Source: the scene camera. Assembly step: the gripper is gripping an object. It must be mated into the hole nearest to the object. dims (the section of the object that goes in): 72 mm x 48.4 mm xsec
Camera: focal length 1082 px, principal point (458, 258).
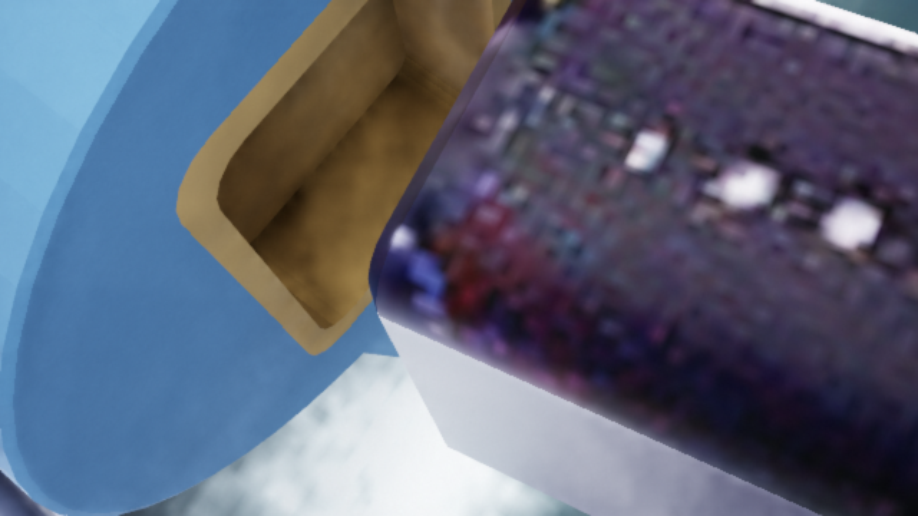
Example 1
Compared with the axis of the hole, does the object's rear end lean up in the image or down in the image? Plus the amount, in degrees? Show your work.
Leading end at (489, 225)
50 mm back along its center line: (863, 380)
If it were straight, that would be at (815, 461)
The difference has a component of 93.5 px up in the image
At about 8.34 px/mm, that's 93.5 / 8.34 = 11.2 mm
Its rear end leans asin(11.2 / 50) = 13° that way, so its leading end points down in the image
Answer: Up, 13°

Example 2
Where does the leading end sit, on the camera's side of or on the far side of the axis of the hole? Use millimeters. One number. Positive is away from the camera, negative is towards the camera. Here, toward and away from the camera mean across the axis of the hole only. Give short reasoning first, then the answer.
Leading end at (489, 225), hole at (389, 149)
Gap along the axis ≈ 21.0 mm
Pushed straight in, it lands at (367, 138)
Its miss has a component of 24.9 px towards the camera
Scale that way ≈ 2.52 px/mm
Offset = 24.9 / 2.52 = 9.9 mm
Answer: -9.9

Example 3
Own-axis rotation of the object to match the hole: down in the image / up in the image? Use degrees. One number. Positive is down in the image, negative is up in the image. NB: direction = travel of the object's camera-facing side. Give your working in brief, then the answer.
Across its leading end, its midline runs from (406, 381) to (563, 84)
Matched to the hole, that would run from (408, 385) to (563, 78)
So it's rolled about 4° up in the image
Answer: +4

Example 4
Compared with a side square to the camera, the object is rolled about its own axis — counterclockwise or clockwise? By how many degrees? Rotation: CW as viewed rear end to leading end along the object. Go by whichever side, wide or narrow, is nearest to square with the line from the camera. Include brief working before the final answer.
Across its leading end, its midline runs from (406, 381) to (563, 84)
Square to the camera, that would run from (421, 389) to (557, 59)
So it's rolled about 21° clockwise
Answer: Clockwise, 21°

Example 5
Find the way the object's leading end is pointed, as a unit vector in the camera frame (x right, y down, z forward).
[-0.89, -0.38, 0.27]
